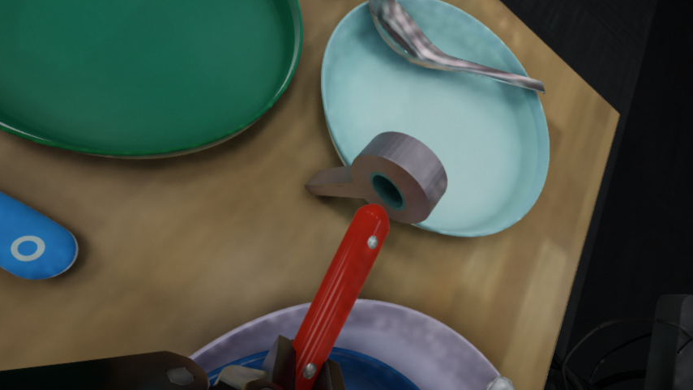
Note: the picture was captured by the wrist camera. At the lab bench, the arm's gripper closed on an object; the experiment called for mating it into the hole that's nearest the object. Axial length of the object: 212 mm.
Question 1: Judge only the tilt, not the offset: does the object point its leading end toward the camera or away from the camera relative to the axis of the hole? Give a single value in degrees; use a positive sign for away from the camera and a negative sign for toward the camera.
-6

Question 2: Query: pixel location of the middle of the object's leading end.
(380, 206)

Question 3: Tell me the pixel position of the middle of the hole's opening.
(387, 192)

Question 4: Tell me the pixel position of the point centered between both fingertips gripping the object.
(294, 372)

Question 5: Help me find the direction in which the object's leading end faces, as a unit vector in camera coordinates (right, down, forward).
[0.45, -0.85, 0.28]

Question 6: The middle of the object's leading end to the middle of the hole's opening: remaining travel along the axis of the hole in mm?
7.9 mm

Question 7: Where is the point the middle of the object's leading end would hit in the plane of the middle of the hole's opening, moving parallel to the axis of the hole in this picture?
(390, 193)

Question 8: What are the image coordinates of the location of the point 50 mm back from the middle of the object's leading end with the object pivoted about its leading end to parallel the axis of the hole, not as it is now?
(303, 303)

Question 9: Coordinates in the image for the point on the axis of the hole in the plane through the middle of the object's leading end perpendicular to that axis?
(377, 204)
